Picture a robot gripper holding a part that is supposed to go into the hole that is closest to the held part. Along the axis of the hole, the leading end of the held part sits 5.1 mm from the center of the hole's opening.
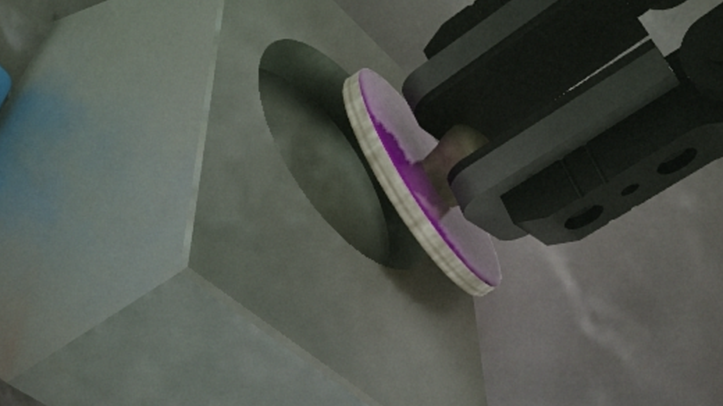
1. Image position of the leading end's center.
(415, 186)
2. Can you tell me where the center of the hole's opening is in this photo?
(349, 151)
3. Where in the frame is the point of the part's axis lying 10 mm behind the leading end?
(465, 154)
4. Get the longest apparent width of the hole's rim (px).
264 px
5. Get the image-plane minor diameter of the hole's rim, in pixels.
109 px
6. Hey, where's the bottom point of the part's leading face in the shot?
(483, 293)
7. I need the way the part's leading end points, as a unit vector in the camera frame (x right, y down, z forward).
[-0.83, 0.52, 0.21]
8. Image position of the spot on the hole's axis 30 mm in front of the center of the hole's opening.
(497, 55)
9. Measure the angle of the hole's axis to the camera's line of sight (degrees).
66 degrees
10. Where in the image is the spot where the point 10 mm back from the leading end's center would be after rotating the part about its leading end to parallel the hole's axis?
(463, 156)
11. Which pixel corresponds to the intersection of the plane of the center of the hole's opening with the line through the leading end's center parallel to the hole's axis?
(391, 200)
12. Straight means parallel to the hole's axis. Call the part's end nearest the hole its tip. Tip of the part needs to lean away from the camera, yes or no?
Yes
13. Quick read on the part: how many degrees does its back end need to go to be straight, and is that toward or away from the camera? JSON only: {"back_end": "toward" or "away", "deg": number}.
{"back_end": "toward", "deg": 10}
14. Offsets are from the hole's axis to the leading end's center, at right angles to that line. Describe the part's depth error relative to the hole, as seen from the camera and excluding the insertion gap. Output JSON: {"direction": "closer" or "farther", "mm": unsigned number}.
{"direction": "farther", "mm": 4.0}
